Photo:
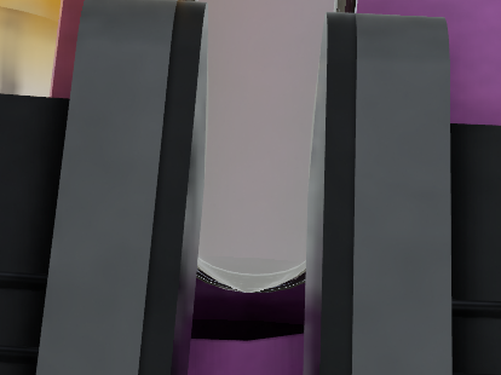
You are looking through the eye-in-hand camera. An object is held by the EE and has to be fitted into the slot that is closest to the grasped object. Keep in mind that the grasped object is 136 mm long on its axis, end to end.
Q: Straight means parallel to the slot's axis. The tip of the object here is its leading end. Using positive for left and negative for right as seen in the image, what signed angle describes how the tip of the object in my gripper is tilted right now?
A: 6°
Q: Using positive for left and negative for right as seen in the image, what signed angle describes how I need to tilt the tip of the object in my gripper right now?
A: -6°
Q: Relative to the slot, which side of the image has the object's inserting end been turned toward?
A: Left
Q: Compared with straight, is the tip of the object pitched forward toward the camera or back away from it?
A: The tip is pitched forward toward the camera.
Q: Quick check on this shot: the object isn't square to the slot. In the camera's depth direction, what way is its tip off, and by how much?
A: Toward the camera, 11°
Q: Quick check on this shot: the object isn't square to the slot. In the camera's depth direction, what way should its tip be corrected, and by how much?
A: Away from the camera, 11°
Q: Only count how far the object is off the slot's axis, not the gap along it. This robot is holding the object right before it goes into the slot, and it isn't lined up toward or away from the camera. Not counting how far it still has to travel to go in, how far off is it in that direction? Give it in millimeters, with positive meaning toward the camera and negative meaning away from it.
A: +0.7 mm
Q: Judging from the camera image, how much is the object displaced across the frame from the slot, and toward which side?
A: 1.9 mm toward the right
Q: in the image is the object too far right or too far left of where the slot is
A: too far right
